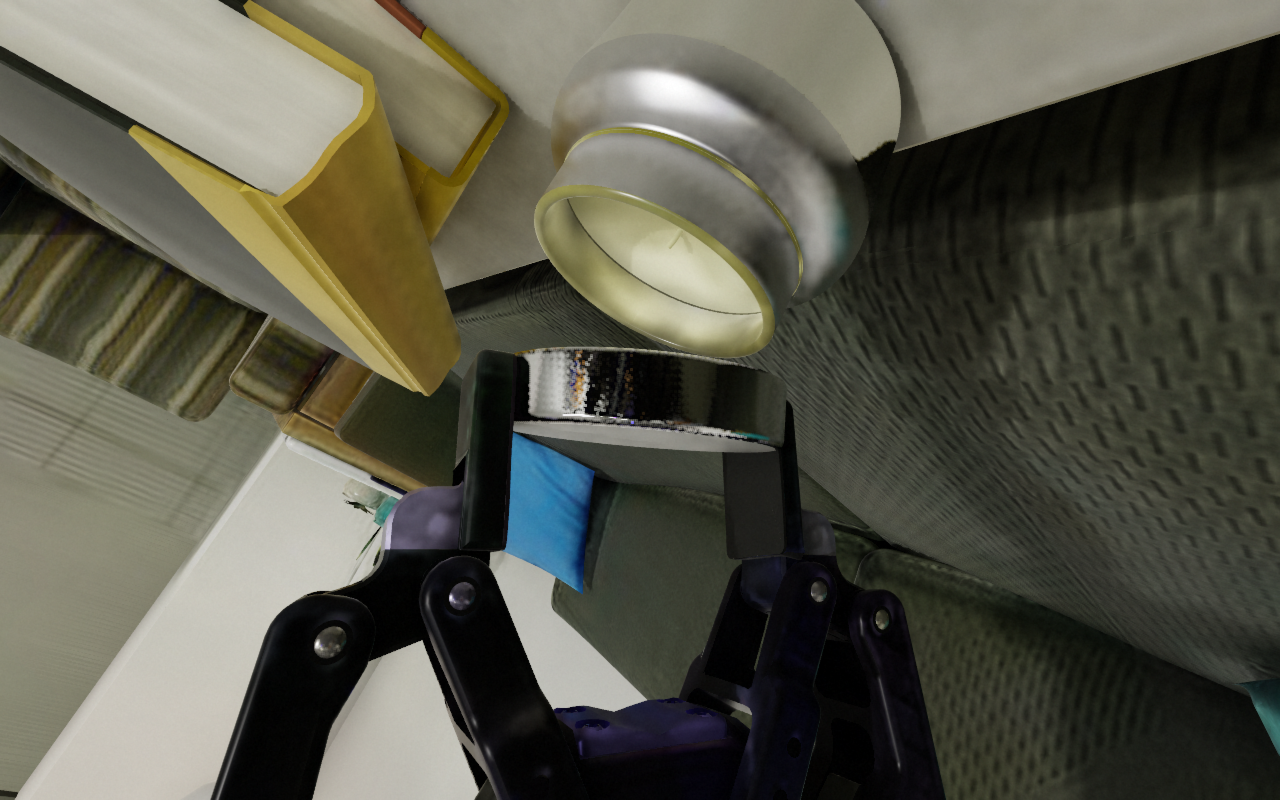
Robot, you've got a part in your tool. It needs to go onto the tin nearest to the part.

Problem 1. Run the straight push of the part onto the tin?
No. Swing the part's back end 23° left and 5° closer to the camera, pivoting on its leading end. Shift the part 9 mm left and 3 mm closer to the camera. Then push it straight on.
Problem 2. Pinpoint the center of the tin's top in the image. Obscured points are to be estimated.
(648, 287)
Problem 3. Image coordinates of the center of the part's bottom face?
(643, 379)
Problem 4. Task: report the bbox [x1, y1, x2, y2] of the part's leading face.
[500, 346, 786, 401]
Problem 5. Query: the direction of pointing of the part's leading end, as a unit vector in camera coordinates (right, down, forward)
[0.08, -0.99, 0.13]
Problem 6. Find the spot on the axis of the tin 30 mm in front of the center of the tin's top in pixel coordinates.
(586, 397)
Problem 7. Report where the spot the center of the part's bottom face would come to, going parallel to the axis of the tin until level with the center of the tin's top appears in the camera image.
(680, 310)
